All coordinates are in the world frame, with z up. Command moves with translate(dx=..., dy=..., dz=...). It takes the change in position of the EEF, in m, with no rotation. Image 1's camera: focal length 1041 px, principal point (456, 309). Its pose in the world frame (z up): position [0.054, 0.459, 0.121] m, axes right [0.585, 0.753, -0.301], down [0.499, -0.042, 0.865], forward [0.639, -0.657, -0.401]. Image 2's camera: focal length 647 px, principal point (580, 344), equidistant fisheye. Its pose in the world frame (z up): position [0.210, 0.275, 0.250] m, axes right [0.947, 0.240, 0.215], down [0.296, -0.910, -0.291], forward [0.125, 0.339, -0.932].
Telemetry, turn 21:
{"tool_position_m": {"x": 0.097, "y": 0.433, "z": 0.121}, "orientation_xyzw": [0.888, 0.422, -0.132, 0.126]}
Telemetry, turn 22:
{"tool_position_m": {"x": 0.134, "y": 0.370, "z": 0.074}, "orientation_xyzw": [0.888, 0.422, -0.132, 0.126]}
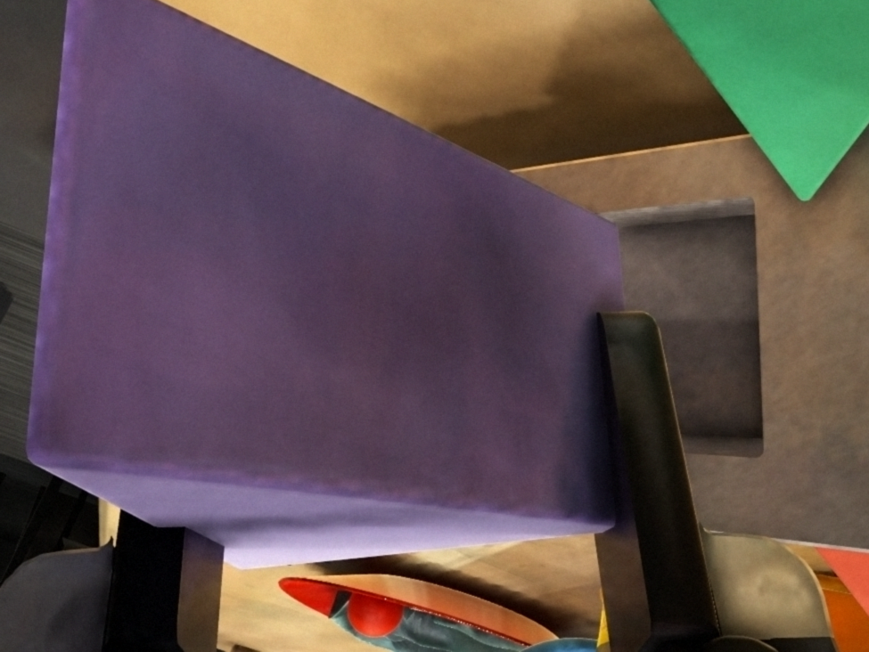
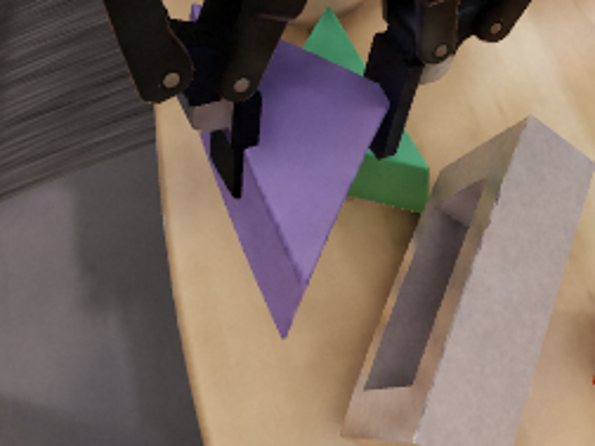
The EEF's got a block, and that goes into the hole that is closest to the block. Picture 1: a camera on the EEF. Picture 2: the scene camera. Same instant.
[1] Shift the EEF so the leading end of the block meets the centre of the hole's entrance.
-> translate(dx=0.028, dy=-0.003, dz=-0.030)
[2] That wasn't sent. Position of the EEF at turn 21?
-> {"x": 0.097, "y": 0.433, "z": 0.121}
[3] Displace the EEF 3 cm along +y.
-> translate(dx=0.000, dy=0.030, dz=0.000)
